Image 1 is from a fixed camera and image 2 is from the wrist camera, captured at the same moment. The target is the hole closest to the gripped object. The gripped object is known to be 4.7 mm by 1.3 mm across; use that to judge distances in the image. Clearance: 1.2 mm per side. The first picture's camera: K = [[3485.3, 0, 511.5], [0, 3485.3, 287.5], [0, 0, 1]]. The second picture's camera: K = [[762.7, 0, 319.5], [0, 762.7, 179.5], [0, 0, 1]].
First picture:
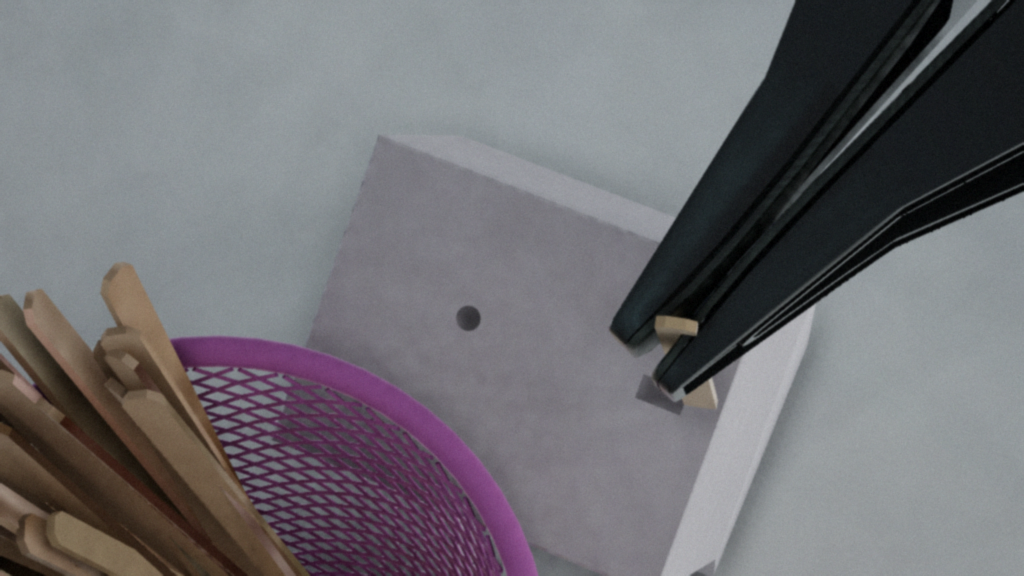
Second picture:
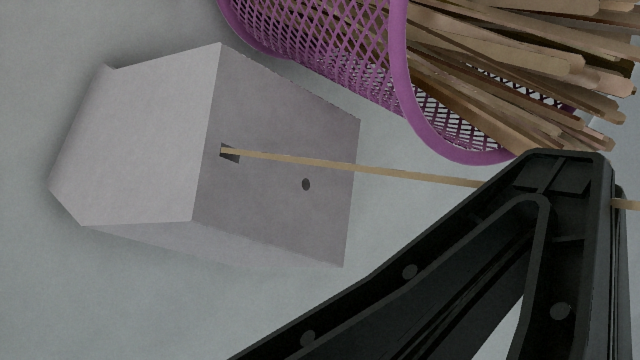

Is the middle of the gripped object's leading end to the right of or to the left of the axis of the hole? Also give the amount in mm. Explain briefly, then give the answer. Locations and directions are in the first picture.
Leading end at [701, 403], hole at [661, 394]
Gap along the axis ≈ 5.7 mm
Pushed straight in, it lands at [708, 400]
Its miss has a component of 46.8 px to the right
Scale that way ≈ 6.76 px/mm
Offset = 46.8 / 6.76 = 6.9 mm
Answer: 6.9 mm right
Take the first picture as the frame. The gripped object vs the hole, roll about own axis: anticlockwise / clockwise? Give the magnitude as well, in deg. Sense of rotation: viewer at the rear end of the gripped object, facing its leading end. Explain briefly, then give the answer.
Across its leading end, its midline runs from [684, 400] to [717, 405]
Matched to the hole, that would run from [685, 397] to [716, 409]
So it's rolled about 13° anticlockwise
Answer: 13 degrees anticlockwise
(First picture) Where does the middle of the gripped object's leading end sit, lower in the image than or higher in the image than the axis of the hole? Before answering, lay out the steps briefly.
Leading end at [701, 403], hole at [661, 394]
Gap along the axis ≈ 5.7 mm
Pushed straight in, it lands at [708, 400]
Its miss has a component of 4.9 px toward the bottom of the picture
Scale that way ≈ 6.87 px/mm
Offset = 4.9 / 6.87 = 0.7 mm
Answer: Lower
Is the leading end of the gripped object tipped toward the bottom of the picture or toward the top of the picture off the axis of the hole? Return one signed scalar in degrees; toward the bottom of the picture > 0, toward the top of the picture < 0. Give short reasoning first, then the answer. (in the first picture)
Leading end at [701, 403]
50 mm back along its center line: [690, 371]
If it were straight, that would be at [627, 430]
The difference has a component of 60.1 px toward the top of the picture
At about 7.71 px/mm, that's 60.1 / 7.71 = 7.8 mm
Its rear end leans asin(7.8 / 50) = 9° that way, so its leading end points toward the bottom of the picture
Answer: 9
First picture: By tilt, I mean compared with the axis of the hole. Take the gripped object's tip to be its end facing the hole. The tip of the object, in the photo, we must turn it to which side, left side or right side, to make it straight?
right
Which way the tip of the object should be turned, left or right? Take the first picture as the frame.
It should be turned to the right.
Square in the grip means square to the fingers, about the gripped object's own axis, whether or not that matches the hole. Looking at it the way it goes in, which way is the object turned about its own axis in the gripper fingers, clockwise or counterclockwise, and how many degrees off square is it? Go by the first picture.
35° counterclockwise
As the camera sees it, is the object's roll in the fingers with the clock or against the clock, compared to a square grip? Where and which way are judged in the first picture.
against the clock
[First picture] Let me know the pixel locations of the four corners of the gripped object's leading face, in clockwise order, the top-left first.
[685, 396], [718, 401], [716, 409], [684, 405]
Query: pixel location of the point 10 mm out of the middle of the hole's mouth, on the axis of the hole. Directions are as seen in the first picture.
[647, 399]
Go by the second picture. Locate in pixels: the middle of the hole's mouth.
[230, 153]
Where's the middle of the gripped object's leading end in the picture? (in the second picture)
[225, 150]
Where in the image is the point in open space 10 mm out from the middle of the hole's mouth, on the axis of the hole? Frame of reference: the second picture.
[257, 149]
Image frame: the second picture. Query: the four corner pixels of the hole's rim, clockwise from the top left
[221, 142], [240, 150], [238, 163], [219, 156]
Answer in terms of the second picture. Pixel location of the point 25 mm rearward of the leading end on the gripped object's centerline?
[287, 158]
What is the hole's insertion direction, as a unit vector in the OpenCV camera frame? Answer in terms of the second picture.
[-0.77, 0.06, 0.64]
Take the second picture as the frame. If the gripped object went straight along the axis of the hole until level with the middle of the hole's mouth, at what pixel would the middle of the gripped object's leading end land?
[210, 152]
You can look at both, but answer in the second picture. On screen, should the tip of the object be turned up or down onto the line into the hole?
down
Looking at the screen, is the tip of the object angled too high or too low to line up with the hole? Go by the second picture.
Too high
